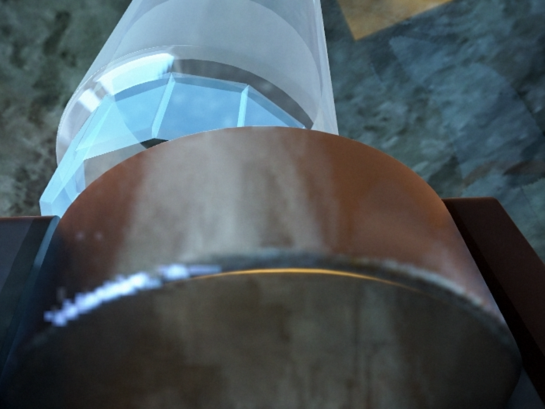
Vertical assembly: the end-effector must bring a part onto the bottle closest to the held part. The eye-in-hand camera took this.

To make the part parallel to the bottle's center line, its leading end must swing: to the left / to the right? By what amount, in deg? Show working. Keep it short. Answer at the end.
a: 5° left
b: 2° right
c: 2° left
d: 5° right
Leading end at (254, 292)
10 mm back along its center line: (259, 377)
If it were straight, that would be at (249, 378)
The difference has a component of 9.9 px to the right
At about 10.8 px/mm, that's 9.9 / 10.8 = 0.9 mm
Its back end leans asin(0.9 / 10) = 5° that way, so its leading end points to the left
Final answer: d
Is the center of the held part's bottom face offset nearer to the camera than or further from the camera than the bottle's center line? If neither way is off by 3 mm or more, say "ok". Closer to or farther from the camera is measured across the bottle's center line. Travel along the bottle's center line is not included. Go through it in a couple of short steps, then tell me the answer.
Leading end at (254, 292), bottle at (184, 248)
Gap along the axis ≈ 9.9 mm
Pushed straight on, it lands at (258, 227)
Its miss has a component of 30.6 px nearer to the camera
Scale that way ≈ 5.57 px/mm
Offset = 30.6 / 5.57 = 5.5 mm
Final answer: Nearer
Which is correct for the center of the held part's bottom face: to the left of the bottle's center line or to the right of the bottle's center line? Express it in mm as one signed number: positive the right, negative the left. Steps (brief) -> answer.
Leading end at (254, 292), bottle at (184, 248)
Gap along the axis ≈ 9.9 mm
Pushed straight on, it lands at (258, 227)
Its miss has a component of 70.3 px to the right
Scale that way ≈ 8.0 px/mm
Offset = 70.3 / 8.0 = 8.8 mm
Final answer: 8.8
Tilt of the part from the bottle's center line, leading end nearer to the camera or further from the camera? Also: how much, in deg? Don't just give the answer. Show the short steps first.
If it were straight, the part would be seen about 52° from end-on
It's seen about 51° from end-on
Its back end leans 52 - 51 = 1° nearer to the camera, so its leading end points further from the camera
Final answer: Further, 1°
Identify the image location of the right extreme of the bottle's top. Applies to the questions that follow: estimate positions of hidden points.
(325, 267)
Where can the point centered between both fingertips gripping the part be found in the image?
(252, 253)
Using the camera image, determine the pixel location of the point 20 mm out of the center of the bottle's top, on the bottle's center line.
(153, 397)
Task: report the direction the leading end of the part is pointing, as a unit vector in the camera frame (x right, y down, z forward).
[-0.04, -0.63, 0.78]
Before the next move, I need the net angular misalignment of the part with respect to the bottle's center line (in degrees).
6°
